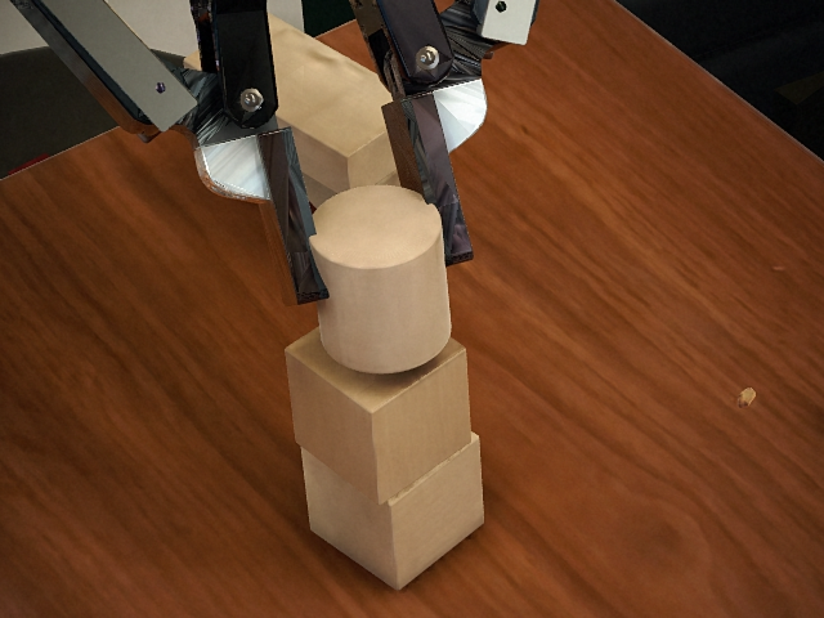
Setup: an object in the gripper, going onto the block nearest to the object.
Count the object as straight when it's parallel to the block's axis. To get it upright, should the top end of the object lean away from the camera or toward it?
toward

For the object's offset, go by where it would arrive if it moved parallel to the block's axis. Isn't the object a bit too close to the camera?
Yes

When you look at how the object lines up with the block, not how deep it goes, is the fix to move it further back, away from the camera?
Yes

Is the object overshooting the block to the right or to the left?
right

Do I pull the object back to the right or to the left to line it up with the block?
left

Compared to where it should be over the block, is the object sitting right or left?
right
